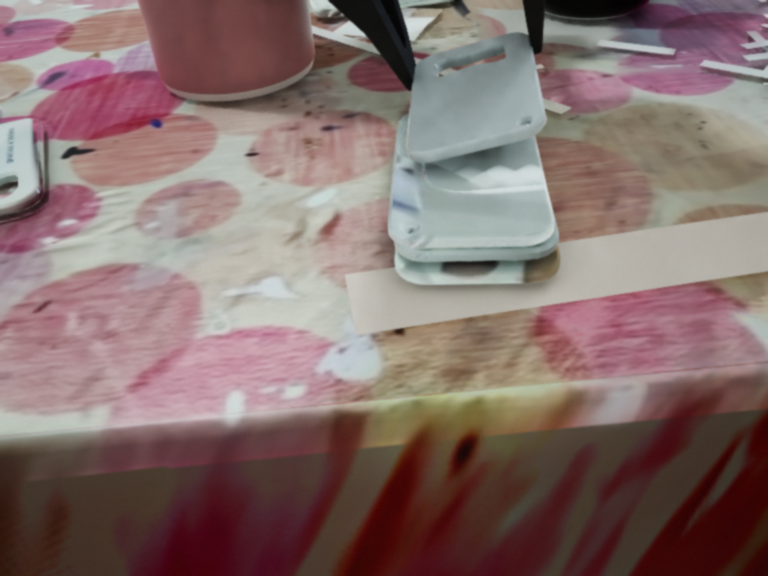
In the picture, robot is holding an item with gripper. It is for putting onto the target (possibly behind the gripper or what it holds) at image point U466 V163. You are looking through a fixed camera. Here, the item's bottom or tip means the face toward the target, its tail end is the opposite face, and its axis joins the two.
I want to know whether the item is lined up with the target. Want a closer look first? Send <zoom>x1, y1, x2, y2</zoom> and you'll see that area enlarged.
<zoom>300, 0, 680, 380</zoom>
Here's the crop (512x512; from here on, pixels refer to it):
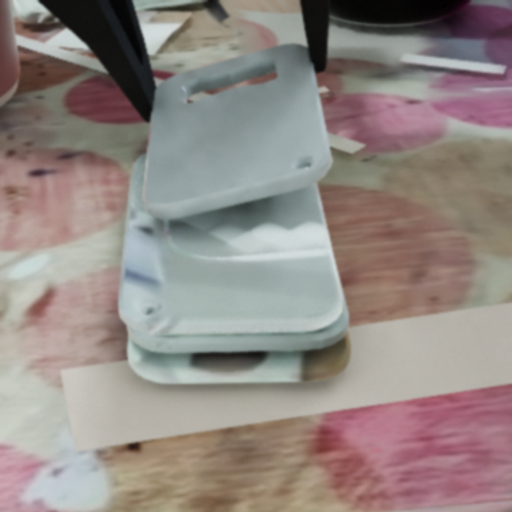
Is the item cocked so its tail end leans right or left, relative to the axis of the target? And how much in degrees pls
left, 14°
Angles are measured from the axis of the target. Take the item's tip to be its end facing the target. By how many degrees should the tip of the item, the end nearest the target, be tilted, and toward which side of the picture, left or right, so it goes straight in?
14° to the left
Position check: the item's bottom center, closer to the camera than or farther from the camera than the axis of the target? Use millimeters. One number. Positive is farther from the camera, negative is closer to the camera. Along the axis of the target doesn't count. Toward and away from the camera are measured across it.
29.9
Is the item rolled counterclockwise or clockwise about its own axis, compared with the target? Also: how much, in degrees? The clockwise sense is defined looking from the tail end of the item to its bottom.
clockwise, 2°
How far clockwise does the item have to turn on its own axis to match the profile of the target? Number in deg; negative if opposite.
-2
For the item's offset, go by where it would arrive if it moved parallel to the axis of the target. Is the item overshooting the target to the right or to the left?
right
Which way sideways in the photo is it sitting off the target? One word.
right
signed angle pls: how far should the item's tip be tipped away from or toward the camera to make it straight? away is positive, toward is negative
-2°
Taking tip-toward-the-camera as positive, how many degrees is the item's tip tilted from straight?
-2 degrees
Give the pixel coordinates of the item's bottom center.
x=234, y=131
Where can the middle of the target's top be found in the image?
x=224, y=220
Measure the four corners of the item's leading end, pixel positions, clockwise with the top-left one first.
x=157, y=93, x=310, y=50, x=336, y=182, x=144, y=228
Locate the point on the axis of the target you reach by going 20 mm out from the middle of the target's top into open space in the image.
x=225, y=144
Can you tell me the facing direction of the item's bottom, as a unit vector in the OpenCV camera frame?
[0.31, 0.72, 0.62]
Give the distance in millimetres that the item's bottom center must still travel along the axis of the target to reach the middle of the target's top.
9.0 mm
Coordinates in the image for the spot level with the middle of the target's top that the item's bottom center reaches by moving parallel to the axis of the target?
x=234, y=163
